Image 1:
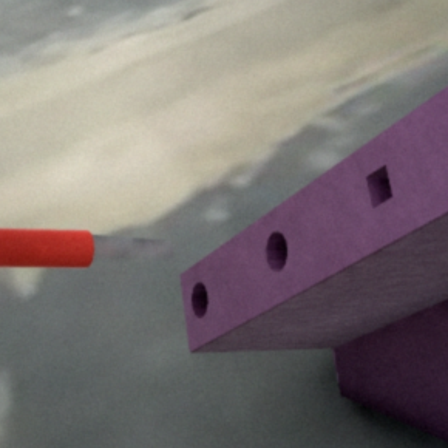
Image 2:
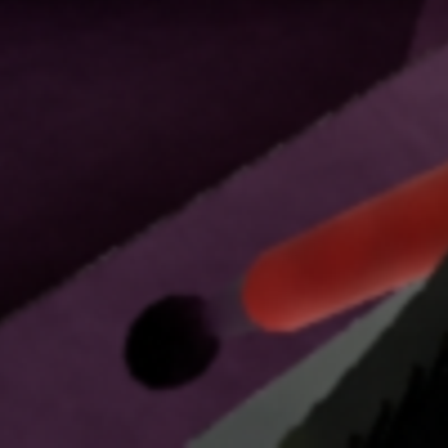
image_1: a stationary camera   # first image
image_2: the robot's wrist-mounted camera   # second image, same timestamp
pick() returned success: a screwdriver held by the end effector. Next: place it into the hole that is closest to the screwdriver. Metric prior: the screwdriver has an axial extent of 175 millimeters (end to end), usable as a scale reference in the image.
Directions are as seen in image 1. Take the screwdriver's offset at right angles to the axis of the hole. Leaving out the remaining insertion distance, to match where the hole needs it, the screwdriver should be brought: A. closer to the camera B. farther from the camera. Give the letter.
B

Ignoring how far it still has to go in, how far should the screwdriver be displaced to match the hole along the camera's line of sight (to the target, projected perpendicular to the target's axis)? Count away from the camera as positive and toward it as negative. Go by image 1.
+1.7 mm

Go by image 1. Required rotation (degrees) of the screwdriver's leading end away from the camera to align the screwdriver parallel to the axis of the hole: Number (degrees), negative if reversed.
1
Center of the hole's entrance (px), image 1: [276, 251]
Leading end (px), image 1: [169, 250]
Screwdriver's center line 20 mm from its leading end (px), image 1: [52, 248]
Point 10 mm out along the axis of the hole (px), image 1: [226, 250]
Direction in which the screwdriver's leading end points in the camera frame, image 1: [0.91, 0.05, 0.42]
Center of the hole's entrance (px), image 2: [174, 341]
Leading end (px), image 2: [225, 313]
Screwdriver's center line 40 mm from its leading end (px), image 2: [422, 226]
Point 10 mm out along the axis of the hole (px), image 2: [208, 325]
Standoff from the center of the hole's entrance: 21.5 mm
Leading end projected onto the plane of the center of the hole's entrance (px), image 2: [150, 348]
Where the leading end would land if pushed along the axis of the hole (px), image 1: [281, 252]
